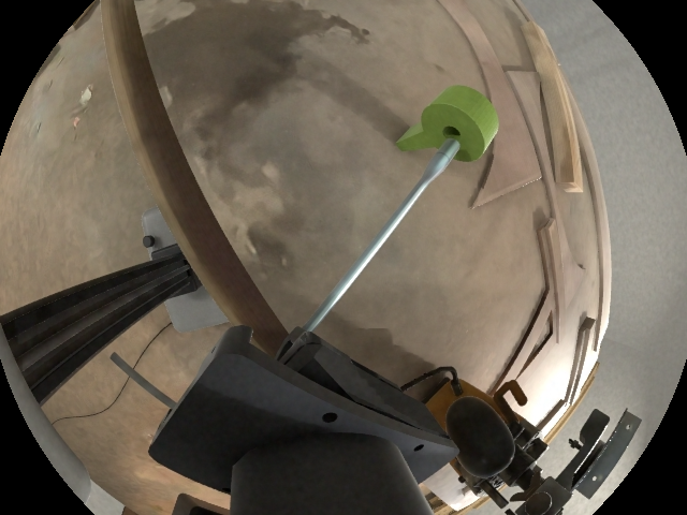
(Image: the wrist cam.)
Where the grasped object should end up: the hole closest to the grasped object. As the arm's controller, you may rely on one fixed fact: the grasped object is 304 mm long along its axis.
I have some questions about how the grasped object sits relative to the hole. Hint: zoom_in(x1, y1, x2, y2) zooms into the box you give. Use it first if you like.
zoom_in(390, 100, 500, 210)
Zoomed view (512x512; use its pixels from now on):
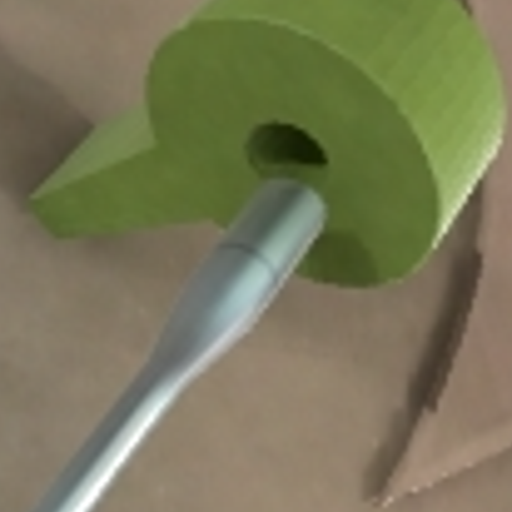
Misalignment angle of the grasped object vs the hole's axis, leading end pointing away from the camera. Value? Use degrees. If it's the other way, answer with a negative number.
1
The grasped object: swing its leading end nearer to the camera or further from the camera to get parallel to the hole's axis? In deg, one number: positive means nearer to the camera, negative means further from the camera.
1
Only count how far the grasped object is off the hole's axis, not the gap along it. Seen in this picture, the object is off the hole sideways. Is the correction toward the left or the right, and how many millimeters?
Toward the left, 6.0 mm
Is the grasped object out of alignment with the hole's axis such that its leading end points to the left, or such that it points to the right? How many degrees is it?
0°
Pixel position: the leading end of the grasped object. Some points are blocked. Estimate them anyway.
[291, 206]
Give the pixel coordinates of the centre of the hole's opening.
[287, 159]
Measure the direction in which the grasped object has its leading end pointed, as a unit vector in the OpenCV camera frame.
[0.63, -0.77, 0.09]
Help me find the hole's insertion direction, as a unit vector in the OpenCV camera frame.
[0.64, -0.77, 0.08]
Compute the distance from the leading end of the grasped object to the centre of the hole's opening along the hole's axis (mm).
12.2 mm
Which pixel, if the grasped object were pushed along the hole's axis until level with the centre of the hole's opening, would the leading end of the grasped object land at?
[320, 169]
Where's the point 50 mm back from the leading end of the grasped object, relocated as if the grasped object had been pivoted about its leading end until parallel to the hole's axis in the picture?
[148, 386]
